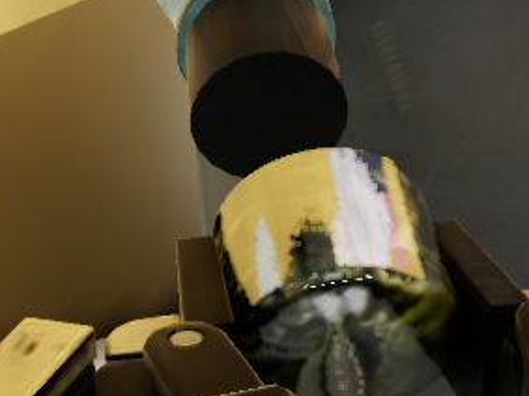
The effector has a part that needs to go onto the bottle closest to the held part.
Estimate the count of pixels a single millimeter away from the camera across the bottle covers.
3.8
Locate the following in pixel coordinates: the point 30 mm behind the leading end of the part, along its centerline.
(345, 359)
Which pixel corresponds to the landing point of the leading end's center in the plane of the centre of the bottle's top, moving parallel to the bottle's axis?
(294, 113)
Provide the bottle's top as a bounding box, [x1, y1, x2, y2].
[189, 52, 348, 180]
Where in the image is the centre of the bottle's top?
(269, 119)
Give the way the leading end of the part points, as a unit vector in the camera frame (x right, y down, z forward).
[-0.04, -0.72, 0.69]
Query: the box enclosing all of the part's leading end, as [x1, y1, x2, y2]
[213, 145, 426, 296]
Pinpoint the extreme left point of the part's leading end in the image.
(215, 246)
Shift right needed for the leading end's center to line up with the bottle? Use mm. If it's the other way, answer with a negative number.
-5.5
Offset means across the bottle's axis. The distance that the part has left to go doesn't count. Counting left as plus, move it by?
5.5 mm
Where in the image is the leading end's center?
(318, 227)
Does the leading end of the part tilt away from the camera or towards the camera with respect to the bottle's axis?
towards
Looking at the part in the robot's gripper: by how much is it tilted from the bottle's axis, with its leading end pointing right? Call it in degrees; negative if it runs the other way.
1
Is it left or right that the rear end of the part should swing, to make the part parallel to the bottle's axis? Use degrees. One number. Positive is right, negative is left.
1
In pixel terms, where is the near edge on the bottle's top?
(255, 53)
